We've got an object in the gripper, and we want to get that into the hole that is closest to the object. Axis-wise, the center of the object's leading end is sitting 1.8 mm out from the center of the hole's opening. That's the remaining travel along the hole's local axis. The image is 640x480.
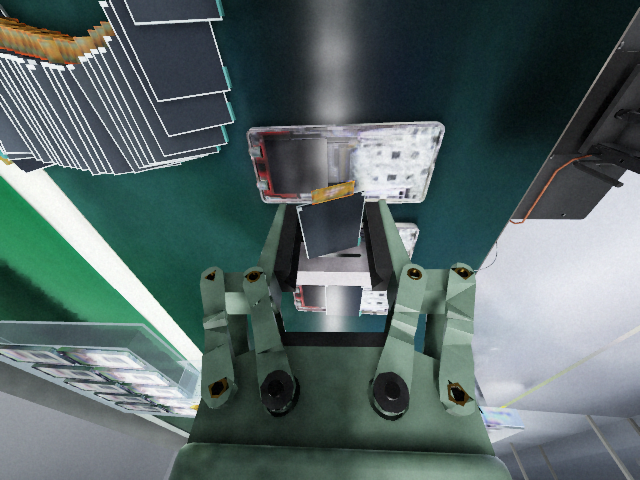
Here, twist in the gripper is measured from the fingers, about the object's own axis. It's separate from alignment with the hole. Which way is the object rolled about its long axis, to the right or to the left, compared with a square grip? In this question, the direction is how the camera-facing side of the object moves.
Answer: Right
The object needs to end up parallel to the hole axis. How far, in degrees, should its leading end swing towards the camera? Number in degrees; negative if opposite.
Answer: -9
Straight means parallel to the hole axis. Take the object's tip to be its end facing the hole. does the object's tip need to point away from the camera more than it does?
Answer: yes
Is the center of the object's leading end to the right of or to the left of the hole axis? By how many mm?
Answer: 0.7 mm right
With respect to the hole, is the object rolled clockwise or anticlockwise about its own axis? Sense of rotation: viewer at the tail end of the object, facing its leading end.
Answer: Anticlockwise
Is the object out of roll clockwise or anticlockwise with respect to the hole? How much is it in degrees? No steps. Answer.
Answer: 18° anticlockwise
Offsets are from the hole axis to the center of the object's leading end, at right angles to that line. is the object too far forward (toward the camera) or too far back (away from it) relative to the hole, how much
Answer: too far back, 2.5 mm
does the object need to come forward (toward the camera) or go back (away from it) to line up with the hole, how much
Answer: forward, 2.5 mm
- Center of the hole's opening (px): (333, 255)
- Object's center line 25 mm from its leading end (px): (333, 234)
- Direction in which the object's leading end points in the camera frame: [0.08, 0.55, 0.83]
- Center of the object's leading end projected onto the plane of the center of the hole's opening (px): (334, 252)
